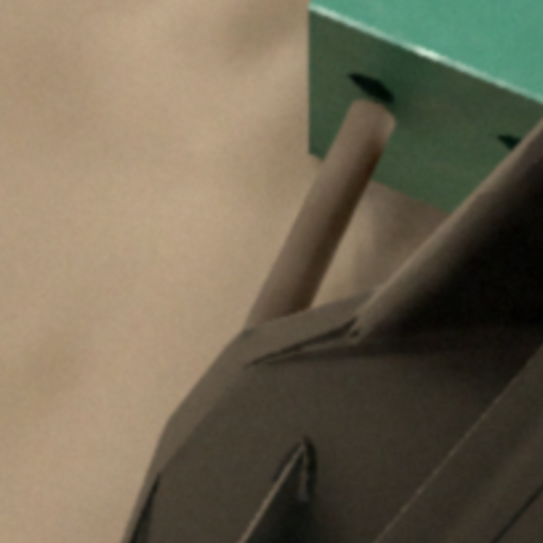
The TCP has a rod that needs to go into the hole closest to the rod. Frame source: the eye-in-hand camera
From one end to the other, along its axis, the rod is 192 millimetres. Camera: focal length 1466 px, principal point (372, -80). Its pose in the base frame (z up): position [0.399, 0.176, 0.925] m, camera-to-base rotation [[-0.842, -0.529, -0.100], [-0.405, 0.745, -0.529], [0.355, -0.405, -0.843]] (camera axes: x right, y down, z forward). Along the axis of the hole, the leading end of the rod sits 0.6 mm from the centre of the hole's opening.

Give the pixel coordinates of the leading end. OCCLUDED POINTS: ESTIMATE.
(378, 111)
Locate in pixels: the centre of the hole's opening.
(370, 86)
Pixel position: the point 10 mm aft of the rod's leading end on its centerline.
(337, 197)
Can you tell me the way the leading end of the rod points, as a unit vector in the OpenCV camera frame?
[0.39, -0.72, 0.57]
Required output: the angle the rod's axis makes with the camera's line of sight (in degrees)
62°
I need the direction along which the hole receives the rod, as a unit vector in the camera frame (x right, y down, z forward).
[0.41, -0.75, 0.53]
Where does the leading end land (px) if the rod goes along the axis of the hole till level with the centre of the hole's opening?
(380, 106)
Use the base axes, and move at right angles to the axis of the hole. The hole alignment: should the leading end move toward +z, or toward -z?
+z
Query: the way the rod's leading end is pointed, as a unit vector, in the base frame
[0.00, -1.00, -0.05]
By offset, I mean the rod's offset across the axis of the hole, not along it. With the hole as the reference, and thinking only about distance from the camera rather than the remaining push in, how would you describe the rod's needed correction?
Closer to the camera
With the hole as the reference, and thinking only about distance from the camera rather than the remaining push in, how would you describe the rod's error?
Further from the camera than the target
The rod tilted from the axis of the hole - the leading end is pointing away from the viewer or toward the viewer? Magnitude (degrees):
Away, 3°
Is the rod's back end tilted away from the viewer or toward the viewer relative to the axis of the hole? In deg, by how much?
Toward, 3°
